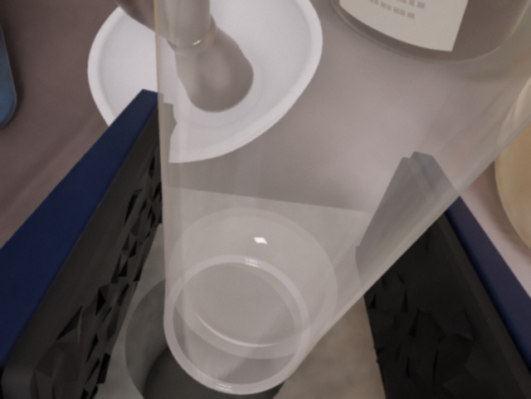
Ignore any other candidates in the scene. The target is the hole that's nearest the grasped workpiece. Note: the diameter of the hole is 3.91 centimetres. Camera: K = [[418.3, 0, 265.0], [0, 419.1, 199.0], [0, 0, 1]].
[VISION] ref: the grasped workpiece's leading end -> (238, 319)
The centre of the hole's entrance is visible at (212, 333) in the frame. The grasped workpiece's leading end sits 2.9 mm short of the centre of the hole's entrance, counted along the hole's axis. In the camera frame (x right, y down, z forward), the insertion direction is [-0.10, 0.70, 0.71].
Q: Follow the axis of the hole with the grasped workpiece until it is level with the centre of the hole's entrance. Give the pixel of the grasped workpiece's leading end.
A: (237, 325)
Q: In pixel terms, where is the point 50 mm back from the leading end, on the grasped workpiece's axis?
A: (297, 163)
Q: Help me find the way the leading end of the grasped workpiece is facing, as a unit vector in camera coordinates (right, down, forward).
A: [-0.22, 0.66, 0.72]
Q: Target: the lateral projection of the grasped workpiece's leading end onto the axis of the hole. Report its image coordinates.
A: (213, 327)
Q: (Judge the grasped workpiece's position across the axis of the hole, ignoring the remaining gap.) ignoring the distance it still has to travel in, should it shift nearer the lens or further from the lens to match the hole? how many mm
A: nearer the lens, 2 mm
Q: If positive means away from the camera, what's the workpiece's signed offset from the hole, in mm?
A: +2 mm
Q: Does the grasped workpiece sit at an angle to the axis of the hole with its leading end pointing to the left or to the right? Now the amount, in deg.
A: left, 7°
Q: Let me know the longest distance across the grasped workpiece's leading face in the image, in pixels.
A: 147 px
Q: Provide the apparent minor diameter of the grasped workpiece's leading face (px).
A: 135 px
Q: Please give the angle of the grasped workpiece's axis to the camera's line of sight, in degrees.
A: 28°
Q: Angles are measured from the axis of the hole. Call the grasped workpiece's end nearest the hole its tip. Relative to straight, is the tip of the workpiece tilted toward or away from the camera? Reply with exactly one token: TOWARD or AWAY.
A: AWAY
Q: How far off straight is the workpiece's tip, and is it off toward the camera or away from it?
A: 2°, away from the camera
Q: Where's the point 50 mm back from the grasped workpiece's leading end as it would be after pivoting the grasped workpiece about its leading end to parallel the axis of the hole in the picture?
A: (256, 150)
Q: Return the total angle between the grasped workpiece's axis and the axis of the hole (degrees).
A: 7°
